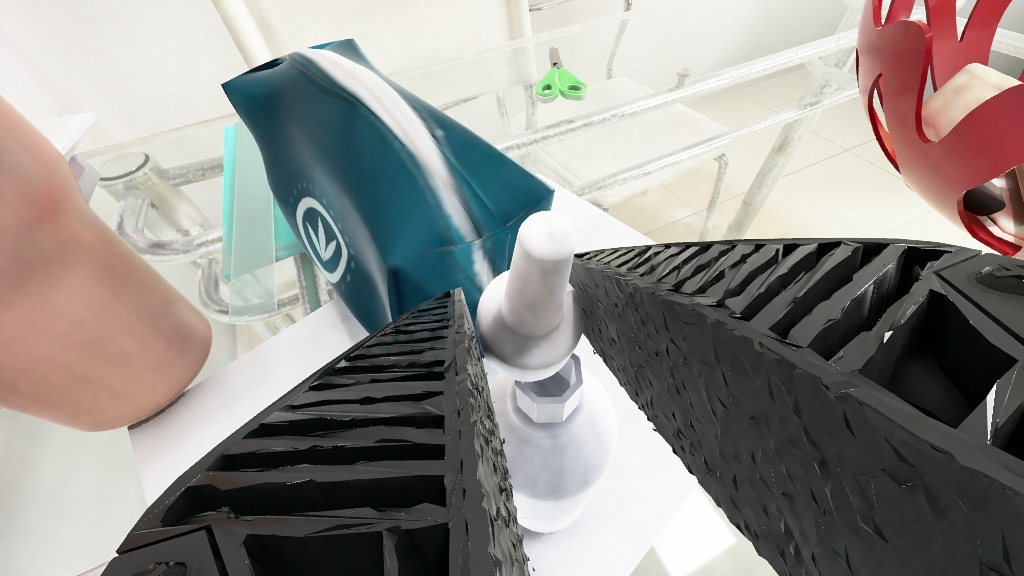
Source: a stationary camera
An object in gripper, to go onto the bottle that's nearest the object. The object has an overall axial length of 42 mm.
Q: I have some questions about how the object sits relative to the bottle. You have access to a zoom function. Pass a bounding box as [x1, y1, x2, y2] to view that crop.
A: [410, 110, 800, 500]
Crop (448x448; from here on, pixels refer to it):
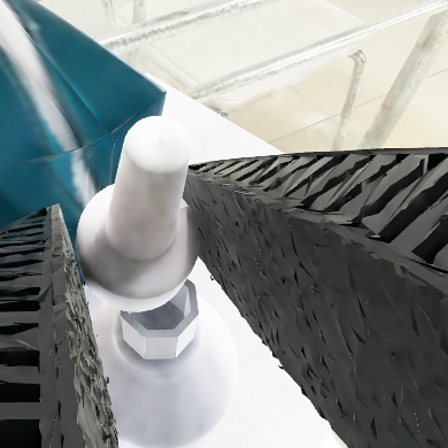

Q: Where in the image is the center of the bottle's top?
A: (158, 300)

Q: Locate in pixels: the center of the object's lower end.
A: (133, 257)

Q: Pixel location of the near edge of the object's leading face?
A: (132, 313)

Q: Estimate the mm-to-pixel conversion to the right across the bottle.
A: 5.6

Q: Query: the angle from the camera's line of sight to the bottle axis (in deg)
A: 25°

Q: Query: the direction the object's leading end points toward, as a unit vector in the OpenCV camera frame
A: [-0.02, 0.36, 0.93]

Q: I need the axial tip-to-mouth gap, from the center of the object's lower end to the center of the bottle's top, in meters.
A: 0.005 m

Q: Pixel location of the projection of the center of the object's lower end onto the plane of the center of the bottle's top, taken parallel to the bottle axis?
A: (134, 271)

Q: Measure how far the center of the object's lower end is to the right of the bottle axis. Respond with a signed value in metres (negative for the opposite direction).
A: -0.004

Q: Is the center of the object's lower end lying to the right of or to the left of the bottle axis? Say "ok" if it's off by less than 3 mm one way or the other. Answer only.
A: left

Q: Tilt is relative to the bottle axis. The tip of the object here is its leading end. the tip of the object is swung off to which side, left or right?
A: left

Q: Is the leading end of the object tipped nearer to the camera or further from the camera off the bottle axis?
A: further

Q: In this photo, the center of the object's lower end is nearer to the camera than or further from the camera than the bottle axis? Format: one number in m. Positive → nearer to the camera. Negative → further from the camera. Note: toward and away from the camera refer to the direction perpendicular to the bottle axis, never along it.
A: -0.006

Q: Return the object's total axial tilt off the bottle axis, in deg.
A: 17°
